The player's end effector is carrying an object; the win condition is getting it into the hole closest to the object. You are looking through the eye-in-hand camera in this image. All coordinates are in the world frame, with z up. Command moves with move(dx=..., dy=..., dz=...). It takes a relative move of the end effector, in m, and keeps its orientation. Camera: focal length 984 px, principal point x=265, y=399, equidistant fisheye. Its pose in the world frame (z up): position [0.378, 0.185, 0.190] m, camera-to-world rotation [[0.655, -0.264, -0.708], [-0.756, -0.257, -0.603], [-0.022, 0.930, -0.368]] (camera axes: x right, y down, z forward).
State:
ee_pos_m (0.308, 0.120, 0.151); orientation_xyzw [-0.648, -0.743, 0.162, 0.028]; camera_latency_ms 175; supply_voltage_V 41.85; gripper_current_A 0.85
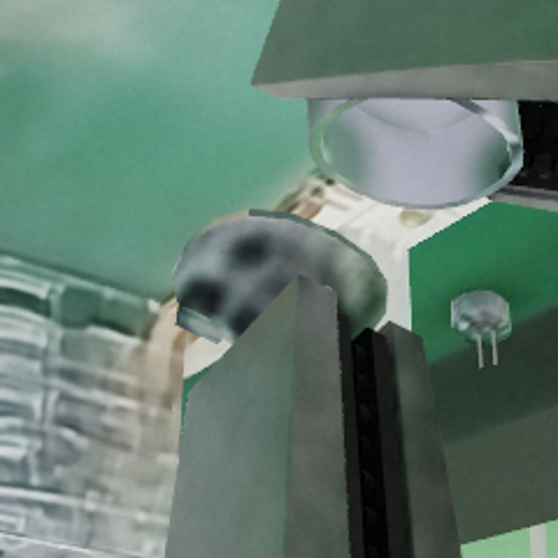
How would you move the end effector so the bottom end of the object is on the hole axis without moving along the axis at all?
move(dx=0.011, dy=-0.012, dz=0.000)
